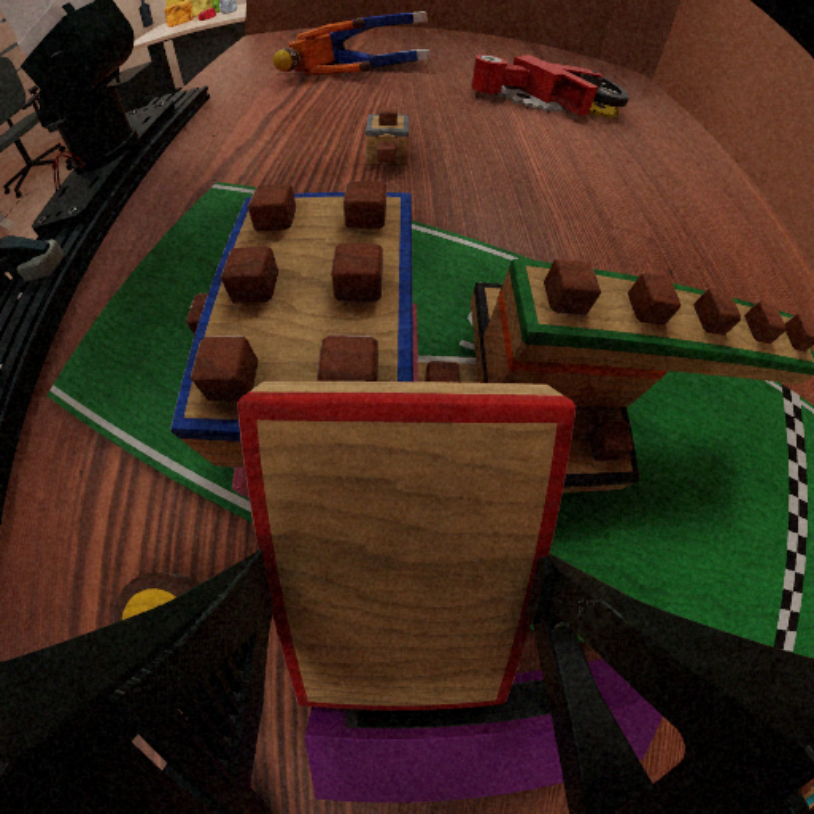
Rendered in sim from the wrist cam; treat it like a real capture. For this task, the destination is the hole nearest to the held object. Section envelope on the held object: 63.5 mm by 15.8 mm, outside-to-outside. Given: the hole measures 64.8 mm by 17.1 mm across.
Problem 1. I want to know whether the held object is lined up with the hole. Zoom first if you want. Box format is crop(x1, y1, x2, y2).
crop(240, 334, 720, 814)
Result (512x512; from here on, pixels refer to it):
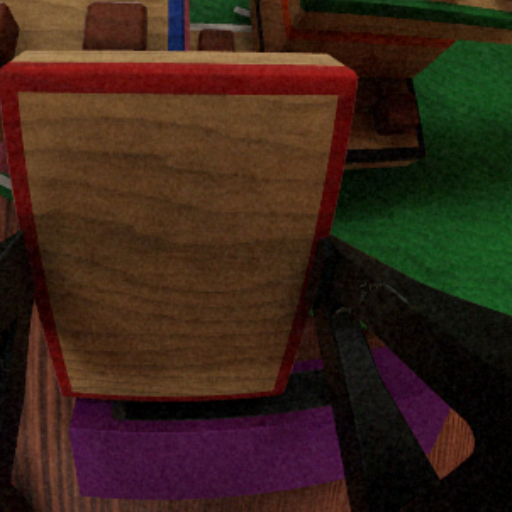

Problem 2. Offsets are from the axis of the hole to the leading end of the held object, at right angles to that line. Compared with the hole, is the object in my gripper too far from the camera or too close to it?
It's too far from the camera.

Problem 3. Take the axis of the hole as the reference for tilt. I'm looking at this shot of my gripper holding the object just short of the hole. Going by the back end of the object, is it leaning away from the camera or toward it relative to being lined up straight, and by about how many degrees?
Toward the camera, 15.7°

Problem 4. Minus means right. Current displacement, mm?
18.5 mm

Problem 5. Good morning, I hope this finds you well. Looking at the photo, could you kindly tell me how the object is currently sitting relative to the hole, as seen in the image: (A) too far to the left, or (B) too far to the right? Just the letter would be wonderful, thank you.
A
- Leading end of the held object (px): (172, 381)
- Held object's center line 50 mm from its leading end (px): (175, 259)
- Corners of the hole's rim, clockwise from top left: (124, 381), (329, 368), (348, 400), (121, 418)
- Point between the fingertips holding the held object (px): (175, 261)
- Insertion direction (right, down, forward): [-0.02, 1.00, 0.01]
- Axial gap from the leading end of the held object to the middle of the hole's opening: 4.0 mm
